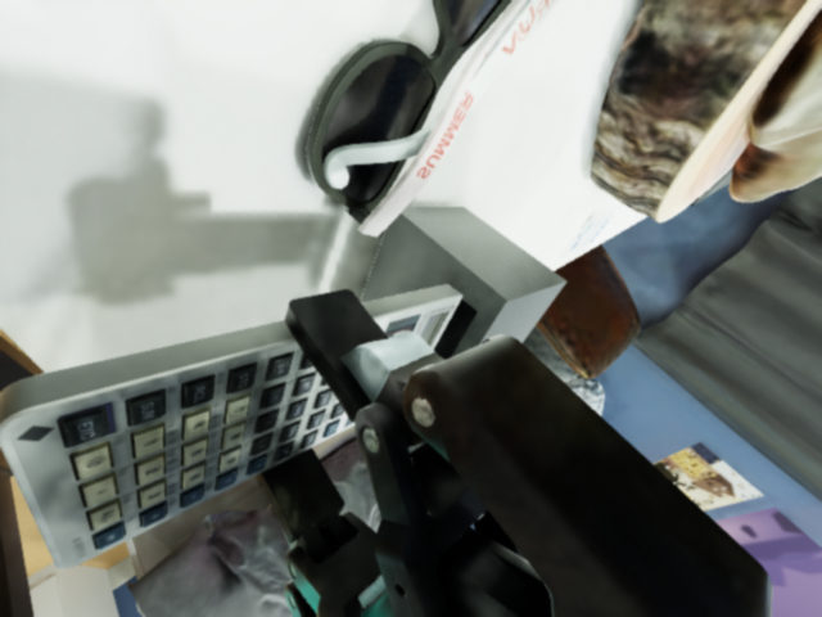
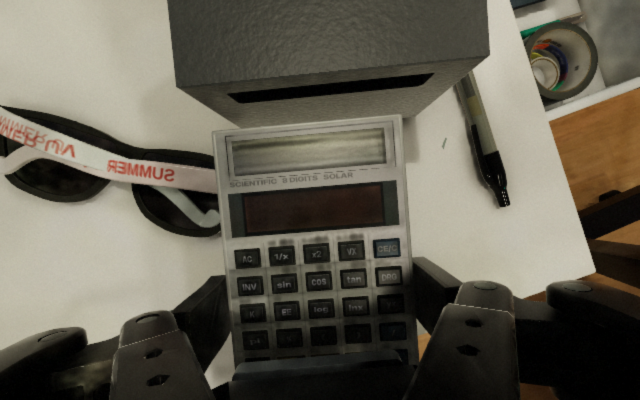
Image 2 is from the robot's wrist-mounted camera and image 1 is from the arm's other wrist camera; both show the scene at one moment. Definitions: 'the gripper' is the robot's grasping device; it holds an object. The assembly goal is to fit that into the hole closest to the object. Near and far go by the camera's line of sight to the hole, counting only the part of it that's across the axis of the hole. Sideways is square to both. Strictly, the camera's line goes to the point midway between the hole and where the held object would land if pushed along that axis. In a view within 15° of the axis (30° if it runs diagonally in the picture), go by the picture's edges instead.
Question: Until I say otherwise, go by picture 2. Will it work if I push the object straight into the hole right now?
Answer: Not yet. Move the object 9.7 mm to the right and 3.0 mm nearer to the camera. Then push it straight in.
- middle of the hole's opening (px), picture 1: (436, 357)
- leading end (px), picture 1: (424, 346)
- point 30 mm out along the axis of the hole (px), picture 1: (393, 376)
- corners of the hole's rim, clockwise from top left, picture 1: (457, 294), (477, 311), (418, 411), (404, 393)
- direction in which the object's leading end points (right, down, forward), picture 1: [0.69, -0.19, 0.70]
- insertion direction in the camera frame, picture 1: [0.69, -0.19, 0.69]
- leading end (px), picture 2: (306, 124)
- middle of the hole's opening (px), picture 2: (329, 89)
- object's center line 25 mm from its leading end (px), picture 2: (311, 190)
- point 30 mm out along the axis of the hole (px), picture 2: (335, 170)
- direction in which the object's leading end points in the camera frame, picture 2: [-0.08, -1.00, -0.04]
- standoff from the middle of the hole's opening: 11.5 mm
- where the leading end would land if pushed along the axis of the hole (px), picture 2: (303, 94)
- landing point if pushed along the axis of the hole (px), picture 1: (440, 340)
